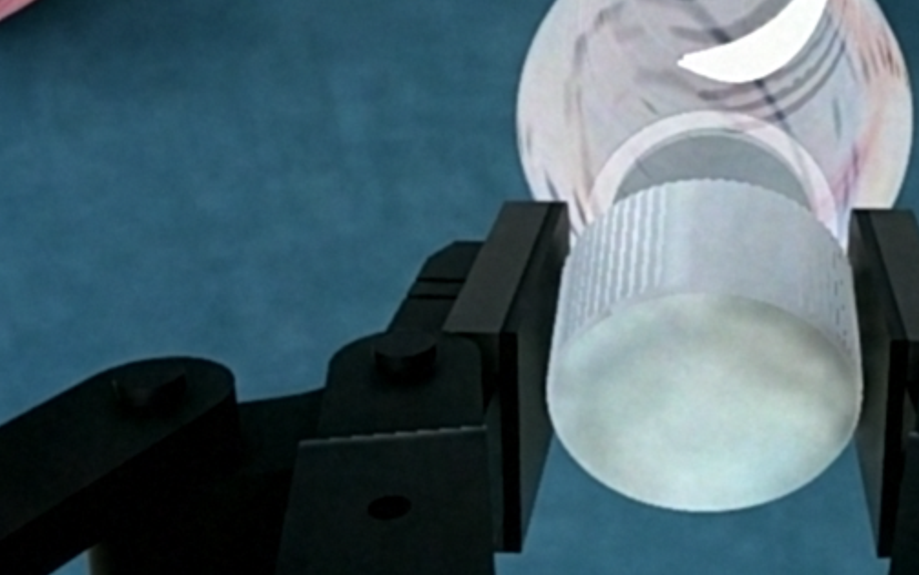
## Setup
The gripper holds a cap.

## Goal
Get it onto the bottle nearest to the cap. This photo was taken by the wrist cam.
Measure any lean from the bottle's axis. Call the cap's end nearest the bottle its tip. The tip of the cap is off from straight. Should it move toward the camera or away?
away
